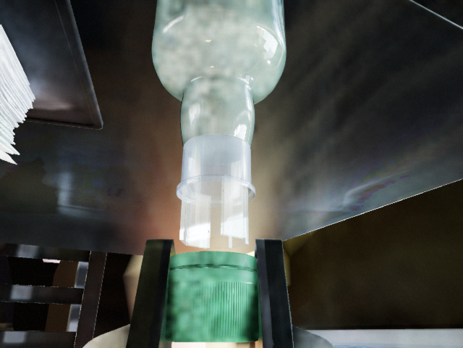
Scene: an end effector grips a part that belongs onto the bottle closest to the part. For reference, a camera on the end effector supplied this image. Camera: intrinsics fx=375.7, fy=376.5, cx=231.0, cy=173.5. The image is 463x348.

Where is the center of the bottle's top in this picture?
(214, 241)

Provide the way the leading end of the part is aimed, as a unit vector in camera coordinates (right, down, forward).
[0.00, -0.92, 0.39]

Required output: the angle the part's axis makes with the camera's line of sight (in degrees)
80

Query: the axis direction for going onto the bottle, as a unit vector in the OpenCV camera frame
[0.01, -0.92, 0.39]

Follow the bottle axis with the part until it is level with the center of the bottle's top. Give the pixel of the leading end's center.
(213, 239)

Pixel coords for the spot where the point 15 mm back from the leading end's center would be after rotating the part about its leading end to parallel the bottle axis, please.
(212, 316)

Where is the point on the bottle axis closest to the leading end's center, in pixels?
(214, 261)

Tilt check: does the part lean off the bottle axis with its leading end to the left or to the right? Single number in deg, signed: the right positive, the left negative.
0

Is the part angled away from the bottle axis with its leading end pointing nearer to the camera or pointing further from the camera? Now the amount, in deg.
0°

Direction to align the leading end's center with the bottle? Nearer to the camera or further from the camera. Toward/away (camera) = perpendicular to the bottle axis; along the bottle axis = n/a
further

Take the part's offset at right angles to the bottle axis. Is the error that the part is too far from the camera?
No
